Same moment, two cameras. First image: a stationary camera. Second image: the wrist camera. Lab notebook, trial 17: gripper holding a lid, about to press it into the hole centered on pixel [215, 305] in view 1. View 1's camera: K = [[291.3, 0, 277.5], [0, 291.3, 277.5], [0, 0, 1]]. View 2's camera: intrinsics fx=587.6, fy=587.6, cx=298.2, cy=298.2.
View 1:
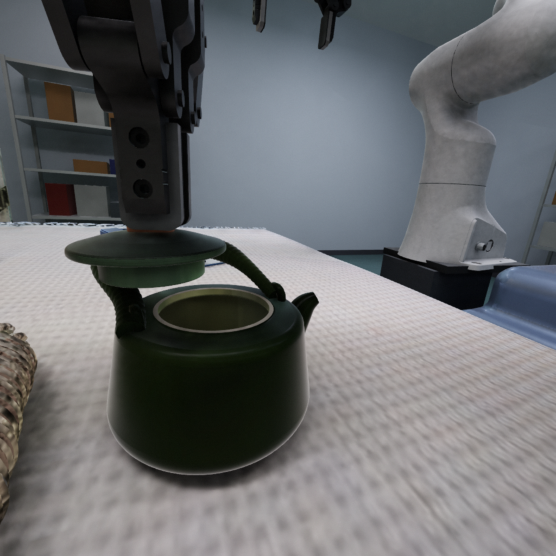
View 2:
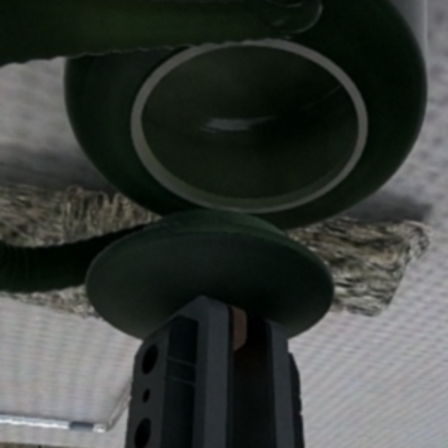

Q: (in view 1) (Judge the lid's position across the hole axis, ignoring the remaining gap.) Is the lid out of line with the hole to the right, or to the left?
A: left

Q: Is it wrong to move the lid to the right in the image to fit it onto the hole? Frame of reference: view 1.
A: No

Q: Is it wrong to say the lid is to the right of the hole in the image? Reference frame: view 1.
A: Yes

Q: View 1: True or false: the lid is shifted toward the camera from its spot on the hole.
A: True

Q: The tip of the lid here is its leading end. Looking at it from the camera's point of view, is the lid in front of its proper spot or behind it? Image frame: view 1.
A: front

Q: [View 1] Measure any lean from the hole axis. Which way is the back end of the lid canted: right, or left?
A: It's canted left.
